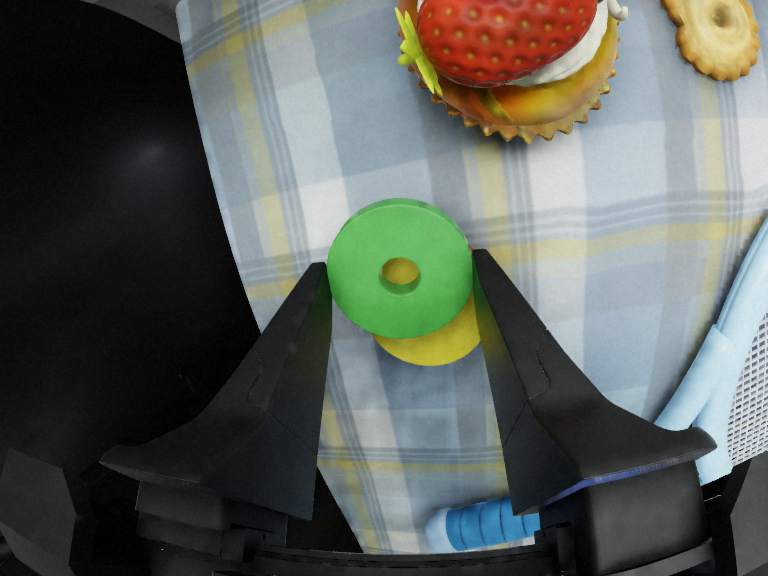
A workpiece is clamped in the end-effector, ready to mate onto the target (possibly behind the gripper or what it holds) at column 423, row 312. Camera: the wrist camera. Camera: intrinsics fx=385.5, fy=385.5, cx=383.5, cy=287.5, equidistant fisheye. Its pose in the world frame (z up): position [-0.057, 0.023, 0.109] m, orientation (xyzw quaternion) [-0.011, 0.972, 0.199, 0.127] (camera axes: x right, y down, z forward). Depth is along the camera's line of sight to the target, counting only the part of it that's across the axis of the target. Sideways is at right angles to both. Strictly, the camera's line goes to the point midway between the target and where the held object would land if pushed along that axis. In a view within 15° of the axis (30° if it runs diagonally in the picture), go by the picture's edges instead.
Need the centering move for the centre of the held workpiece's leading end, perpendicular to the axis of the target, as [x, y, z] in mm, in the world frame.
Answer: [-6.7, 17.6, 0.0]

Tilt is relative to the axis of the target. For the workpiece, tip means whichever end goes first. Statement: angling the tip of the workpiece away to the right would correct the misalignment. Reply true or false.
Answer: true

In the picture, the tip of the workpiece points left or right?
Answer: left

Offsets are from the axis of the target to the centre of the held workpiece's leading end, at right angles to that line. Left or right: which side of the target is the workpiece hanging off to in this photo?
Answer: left

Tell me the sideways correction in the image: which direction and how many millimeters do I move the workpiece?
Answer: Right, 13.1 mm

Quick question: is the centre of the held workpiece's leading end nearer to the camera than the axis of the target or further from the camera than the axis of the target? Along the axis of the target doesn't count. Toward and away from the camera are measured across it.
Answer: nearer

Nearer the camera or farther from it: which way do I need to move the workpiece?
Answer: Farther from it.

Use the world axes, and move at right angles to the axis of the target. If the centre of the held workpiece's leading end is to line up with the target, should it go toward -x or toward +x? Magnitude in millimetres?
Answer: 6.7 mm -x

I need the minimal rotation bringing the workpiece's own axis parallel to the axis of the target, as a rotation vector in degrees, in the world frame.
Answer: [3, 10, 0]
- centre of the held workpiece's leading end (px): (400, 266)
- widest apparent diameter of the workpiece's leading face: 140 px
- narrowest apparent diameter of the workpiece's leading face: 128 px
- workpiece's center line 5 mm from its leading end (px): (400, 273)
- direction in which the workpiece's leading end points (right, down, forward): [0.08, -0.45, 0.89]
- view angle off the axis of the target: 28°
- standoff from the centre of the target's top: 4.6 mm
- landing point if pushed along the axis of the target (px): (403, 261)
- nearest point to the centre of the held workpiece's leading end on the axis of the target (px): (421, 318)
